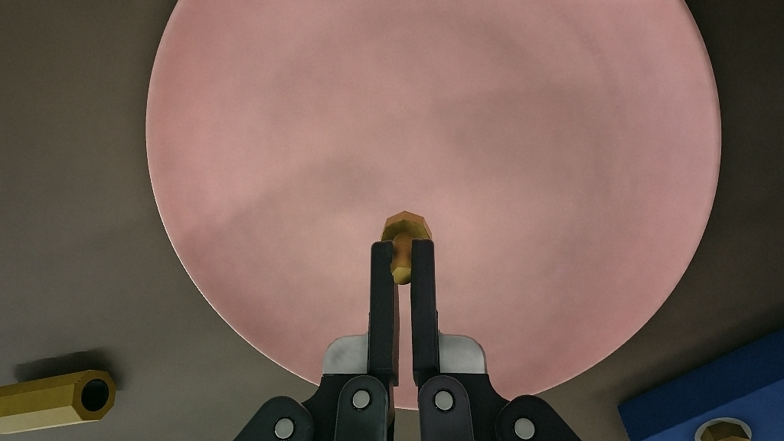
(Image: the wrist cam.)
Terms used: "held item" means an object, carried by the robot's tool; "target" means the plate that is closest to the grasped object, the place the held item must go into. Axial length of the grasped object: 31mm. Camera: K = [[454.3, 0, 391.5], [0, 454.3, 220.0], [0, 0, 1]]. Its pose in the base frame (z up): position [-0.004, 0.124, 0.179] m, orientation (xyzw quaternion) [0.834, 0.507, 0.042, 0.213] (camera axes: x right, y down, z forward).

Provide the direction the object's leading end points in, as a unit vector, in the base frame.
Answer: [0.01, -0.09, -1.00]

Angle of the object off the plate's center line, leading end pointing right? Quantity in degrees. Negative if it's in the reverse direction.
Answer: -4

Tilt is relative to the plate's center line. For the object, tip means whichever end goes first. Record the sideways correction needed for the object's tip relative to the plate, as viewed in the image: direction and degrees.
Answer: Right, 4°

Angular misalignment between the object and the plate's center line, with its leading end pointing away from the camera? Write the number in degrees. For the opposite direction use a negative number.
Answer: 4

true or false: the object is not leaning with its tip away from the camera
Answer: false

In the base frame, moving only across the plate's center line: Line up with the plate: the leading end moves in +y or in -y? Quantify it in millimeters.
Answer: 4 mm +y

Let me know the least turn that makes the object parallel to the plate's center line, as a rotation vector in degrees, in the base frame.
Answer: [5, 0, 0]

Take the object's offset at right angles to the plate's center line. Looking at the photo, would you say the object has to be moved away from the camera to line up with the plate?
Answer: No

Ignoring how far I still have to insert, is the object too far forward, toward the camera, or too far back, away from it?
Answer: It's too far back.

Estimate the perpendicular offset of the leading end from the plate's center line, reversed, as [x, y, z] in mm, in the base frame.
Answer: [-6.9, 4.3, 0.0]

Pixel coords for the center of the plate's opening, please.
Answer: (411, 199)

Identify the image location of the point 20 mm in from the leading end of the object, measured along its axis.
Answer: (403, 258)

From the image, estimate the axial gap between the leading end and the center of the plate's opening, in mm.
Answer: 11

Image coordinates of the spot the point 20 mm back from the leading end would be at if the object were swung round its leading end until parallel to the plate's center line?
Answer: (398, 261)

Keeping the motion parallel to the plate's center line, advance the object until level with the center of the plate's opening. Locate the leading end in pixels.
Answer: (409, 220)
